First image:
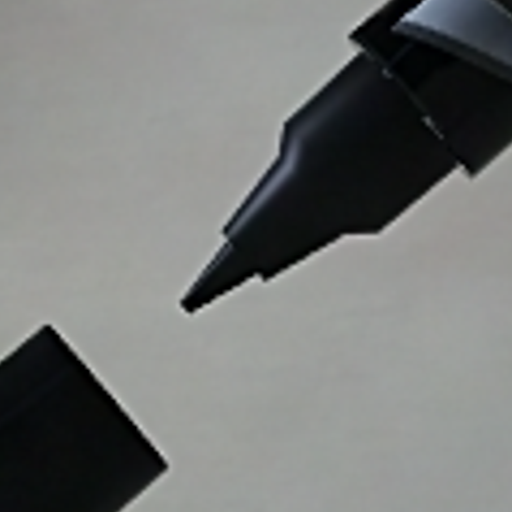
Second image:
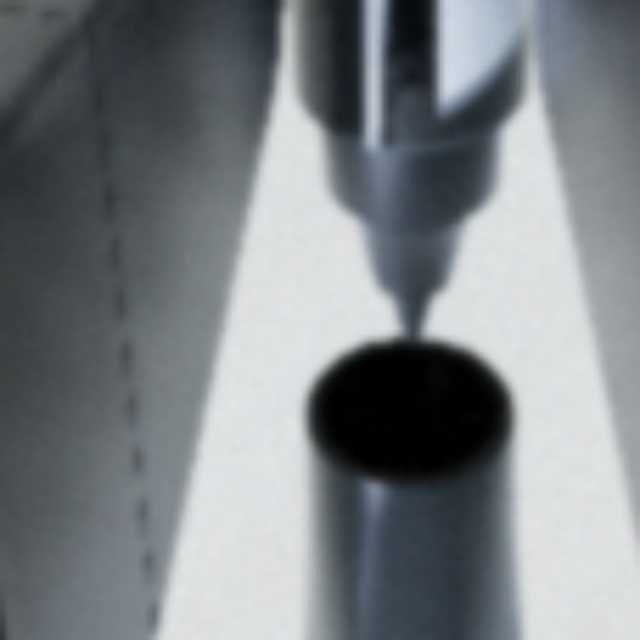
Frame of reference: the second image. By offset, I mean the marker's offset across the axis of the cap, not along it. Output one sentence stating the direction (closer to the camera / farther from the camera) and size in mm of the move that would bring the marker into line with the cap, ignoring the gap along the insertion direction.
Move it 1.6 mm farther from the camera.
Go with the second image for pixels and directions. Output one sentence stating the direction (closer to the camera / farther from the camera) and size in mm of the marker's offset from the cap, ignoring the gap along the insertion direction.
The marker is 1.6 mm closer to the camera.
